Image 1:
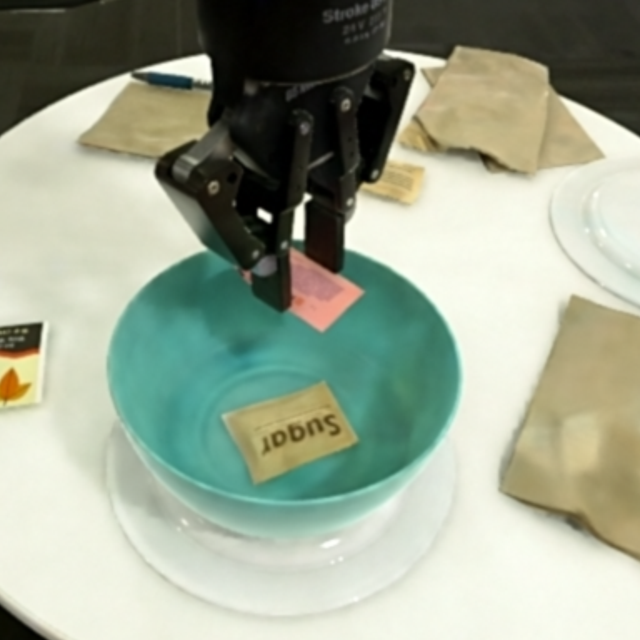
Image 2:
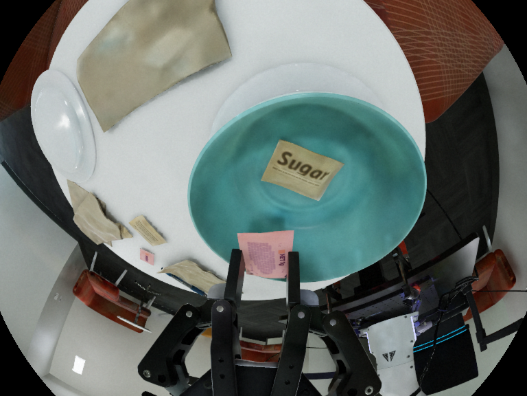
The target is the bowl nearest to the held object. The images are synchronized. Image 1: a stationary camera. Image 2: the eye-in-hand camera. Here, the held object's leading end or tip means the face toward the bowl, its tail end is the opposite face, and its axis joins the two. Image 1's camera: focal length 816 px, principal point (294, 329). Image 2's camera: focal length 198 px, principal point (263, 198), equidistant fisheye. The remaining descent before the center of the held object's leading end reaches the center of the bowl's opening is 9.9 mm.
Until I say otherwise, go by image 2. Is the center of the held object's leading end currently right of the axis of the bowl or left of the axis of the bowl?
left

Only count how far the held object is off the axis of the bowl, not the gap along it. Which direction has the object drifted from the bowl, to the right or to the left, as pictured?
It has drifted to the left.

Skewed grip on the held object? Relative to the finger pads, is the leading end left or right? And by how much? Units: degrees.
Hard to tell from this view: probably between 10 degrees left and 27 degrees right. I'd look again from closer, or from another side.

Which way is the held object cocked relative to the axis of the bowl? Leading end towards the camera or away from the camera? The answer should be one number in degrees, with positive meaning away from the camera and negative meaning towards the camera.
-1

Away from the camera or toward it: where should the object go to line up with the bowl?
Toward it

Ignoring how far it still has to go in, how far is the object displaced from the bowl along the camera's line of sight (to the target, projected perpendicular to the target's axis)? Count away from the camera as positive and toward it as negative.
+15.7 mm
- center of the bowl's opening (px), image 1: (285, 351)
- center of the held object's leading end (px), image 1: (299, 289)
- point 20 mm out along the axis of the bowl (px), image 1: (286, 322)
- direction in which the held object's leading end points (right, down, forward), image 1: [-0.03, 0.69, 0.72]
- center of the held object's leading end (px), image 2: (269, 254)
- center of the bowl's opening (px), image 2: (312, 227)
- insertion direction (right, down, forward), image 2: [0.07, -0.65, 0.76]
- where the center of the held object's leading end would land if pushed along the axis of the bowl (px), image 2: (270, 242)
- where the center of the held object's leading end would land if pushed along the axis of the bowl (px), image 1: (298, 303)

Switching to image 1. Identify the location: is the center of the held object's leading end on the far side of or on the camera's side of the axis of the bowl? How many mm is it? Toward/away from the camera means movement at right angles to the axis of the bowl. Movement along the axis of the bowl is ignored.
far side, 33.4 mm
